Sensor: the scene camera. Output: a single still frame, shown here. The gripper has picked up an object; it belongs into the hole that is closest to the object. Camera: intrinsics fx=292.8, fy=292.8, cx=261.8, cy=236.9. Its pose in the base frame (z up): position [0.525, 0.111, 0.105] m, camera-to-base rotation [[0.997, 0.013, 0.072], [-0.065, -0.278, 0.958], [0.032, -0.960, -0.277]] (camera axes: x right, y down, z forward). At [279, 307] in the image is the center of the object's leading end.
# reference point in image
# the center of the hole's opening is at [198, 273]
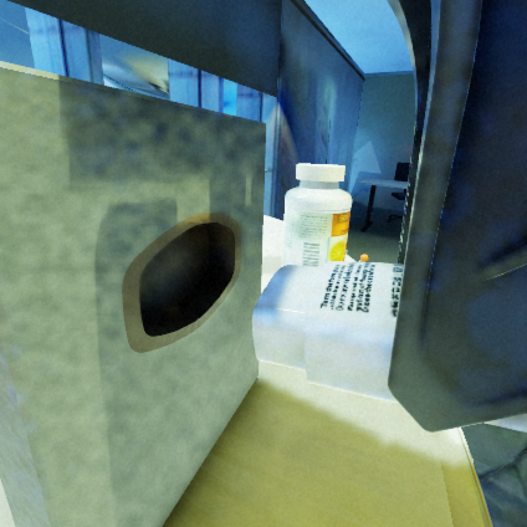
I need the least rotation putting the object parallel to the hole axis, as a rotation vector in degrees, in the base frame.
[4, 7, 0]
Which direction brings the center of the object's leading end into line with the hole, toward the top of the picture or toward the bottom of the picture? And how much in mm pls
4.0 mm up
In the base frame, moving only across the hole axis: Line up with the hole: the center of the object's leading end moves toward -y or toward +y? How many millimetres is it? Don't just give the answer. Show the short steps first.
Move toward the bottom of the picture ≈ -4.0 mm, along [-0.23, -0.44, -0.87]
Move away from the viewer ≈ -24.6 mm, along [0.41, 0.77, -0.49]
y: -4.0 × -0.44 + -24.6 × 0.77 = -17.2 mm
=> 17.2 mm -y
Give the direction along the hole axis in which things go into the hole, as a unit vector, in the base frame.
[-0.88, 0.47, 0.00]
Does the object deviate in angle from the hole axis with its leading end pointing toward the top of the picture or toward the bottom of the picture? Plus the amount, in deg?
7° down
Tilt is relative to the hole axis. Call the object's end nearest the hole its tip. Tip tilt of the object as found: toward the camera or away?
As found, the tip is tilted 4° away from the camera.
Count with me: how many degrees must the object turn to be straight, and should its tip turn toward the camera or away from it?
4 degrees, toward the camera.
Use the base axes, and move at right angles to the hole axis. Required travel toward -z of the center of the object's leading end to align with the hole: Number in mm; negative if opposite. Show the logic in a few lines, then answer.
Move toward the bottom of the picture ≈ -4.0 mm, along [-0.23, -0.44, -0.87]
Move away from the viewer ≈ -24.6 mm, along [0.41, 0.77, -0.49]
z: -4.0 × -0.87 + -24.6 × -0.49 = 15.5 mm
=> -15.5
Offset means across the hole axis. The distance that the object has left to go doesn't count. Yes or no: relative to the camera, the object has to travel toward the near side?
Yes
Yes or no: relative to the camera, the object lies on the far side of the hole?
Yes
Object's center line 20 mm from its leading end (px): [340, 314]
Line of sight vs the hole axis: 57°
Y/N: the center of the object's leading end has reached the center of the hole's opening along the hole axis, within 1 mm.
No
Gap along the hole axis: 17.9 mm
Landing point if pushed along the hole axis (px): [232, 295]
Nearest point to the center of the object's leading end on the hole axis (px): [255, 286]
